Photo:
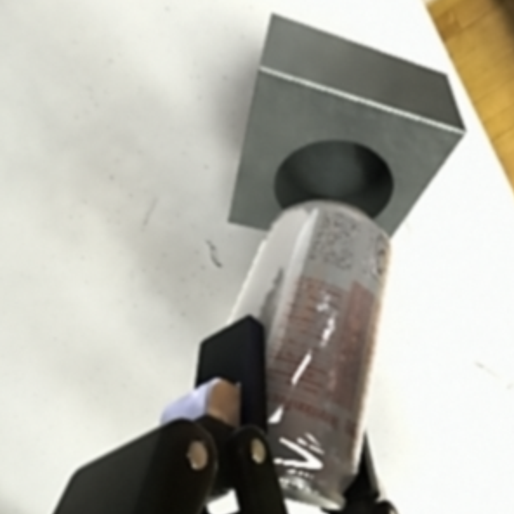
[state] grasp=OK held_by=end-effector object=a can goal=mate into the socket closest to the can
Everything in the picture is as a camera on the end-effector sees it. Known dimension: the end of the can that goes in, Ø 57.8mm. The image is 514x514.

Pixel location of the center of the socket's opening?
(333, 190)
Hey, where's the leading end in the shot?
(333, 235)
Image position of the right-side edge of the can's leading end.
(384, 244)
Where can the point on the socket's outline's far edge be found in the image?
(333, 230)
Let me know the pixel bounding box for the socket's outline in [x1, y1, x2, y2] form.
[273, 139, 393, 230]
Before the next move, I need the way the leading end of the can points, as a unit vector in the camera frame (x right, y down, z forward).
[0.25, -0.79, 0.57]
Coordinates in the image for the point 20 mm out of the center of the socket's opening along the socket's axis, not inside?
(333, 220)
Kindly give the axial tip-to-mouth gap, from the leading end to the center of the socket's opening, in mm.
25.4 mm
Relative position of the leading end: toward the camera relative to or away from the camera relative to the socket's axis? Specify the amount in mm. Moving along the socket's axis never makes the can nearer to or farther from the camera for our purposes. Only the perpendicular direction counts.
away, 4.7 mm
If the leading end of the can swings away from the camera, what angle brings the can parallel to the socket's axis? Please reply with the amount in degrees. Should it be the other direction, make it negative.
1
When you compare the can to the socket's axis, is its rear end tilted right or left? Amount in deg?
left, 13°
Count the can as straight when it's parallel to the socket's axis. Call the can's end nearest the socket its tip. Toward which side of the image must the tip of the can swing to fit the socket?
Left
